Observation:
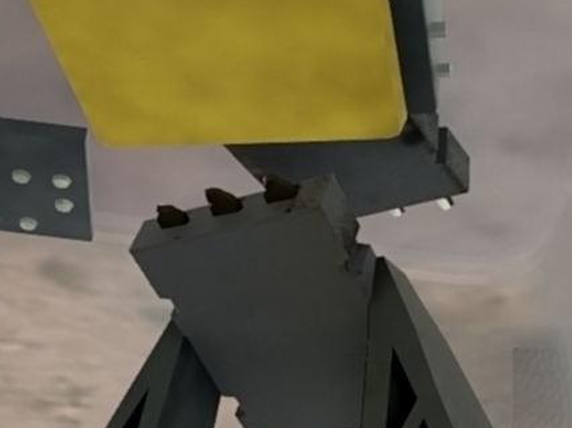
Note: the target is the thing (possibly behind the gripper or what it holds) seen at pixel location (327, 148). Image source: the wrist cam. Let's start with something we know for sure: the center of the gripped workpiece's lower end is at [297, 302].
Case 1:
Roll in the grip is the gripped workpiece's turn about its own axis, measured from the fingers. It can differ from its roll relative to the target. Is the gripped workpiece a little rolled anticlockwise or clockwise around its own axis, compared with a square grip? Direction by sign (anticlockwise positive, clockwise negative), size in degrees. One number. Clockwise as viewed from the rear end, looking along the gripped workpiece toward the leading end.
+0.3
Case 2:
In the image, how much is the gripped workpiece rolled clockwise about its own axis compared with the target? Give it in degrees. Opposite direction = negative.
0.0
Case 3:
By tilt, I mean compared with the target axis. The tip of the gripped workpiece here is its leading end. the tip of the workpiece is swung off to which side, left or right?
right
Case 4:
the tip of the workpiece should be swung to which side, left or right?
left
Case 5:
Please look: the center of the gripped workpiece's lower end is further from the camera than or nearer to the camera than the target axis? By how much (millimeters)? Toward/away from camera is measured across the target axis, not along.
0.6 mm nearer
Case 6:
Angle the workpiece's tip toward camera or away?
toward
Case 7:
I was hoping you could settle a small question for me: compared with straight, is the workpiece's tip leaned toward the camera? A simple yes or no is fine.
No
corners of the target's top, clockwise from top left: [175, 100], [357, 45], [471, 194], [303, 232]
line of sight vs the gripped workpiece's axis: 44.5 degrees
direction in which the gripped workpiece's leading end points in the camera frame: [0.27, -0.62, 0.74]
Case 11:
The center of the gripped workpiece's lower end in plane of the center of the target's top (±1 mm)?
no
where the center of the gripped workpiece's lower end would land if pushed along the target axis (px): [312, 143]
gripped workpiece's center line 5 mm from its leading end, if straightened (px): [292, 350]
